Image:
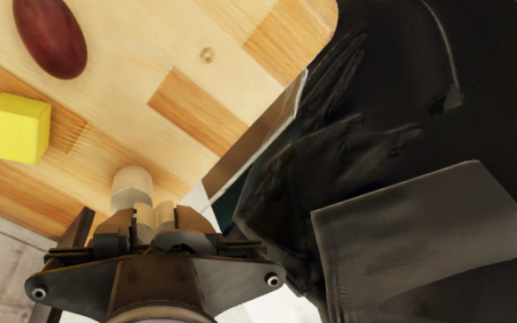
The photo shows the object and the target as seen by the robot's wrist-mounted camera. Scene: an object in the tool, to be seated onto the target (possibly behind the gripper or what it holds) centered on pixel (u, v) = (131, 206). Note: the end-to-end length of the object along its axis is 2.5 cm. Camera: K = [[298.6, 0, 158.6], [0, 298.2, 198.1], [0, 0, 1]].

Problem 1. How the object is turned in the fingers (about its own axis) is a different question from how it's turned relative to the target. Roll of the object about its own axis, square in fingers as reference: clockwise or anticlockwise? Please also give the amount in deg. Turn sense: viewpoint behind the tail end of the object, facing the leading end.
2 degrees anticlockwise
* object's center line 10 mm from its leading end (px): (154, 226)
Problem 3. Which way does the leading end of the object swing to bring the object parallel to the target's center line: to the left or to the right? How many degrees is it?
1 degree left
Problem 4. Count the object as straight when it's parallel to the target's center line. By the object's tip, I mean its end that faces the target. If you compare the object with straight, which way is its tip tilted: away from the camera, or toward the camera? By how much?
Away from the camera, 9 degrees
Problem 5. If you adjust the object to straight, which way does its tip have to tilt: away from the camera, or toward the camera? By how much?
Toward the camera, 9 degrees
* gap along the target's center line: 14 mm
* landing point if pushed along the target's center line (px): (154, 205)
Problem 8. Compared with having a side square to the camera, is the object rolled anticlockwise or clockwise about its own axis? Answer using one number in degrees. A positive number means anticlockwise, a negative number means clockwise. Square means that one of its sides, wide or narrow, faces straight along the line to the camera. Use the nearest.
2
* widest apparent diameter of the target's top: 44 px
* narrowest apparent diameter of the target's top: 35 px
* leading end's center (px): (154, 218)
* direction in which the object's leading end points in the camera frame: [-0.03, -0.42, 0.91]
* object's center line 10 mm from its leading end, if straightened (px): (155, 229)
